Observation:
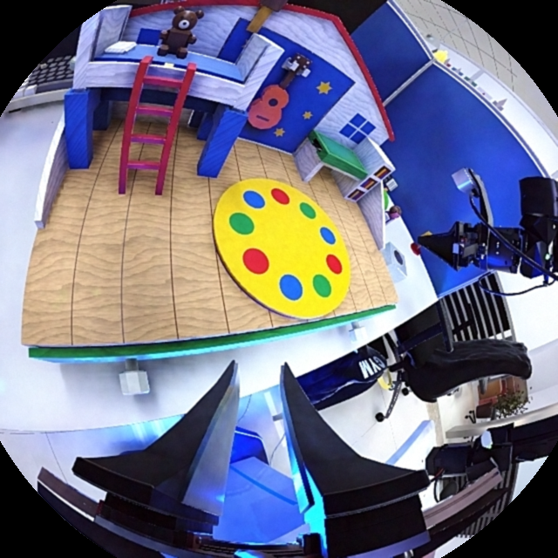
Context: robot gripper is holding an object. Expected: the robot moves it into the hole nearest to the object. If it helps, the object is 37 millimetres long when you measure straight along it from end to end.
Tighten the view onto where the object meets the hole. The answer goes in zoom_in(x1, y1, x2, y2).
zoom_in(350, 210, 450, 310)
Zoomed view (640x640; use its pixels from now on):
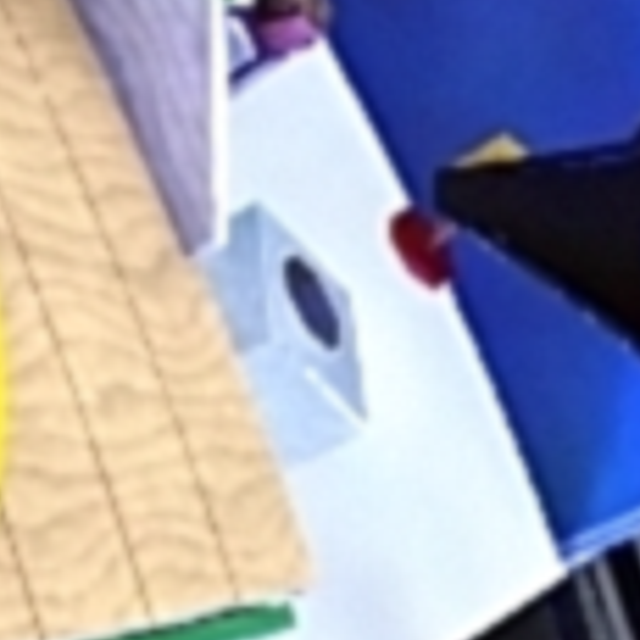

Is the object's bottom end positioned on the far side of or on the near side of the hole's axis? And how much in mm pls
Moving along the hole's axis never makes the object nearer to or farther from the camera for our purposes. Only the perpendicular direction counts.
Can't tell exactly from this view: somewhere between 13 mm to the near side and 5 mm to the far side. A closer look or another angle would help.
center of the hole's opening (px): (312, 302)
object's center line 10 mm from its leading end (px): (444, 231)
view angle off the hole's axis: 69 degrees
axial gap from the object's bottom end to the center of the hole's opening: 33 mm
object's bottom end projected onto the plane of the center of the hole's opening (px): (312, 311)
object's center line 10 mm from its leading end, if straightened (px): (449, 234)
